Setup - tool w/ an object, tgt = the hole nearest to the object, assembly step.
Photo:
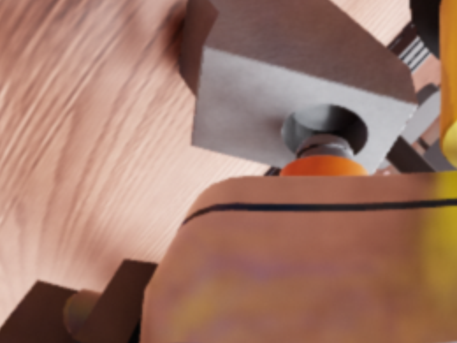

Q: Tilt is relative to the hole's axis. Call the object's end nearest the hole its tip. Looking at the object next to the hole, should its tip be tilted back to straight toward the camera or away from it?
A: Its tip should be tilted back away from the camera.

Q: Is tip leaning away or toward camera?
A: toward
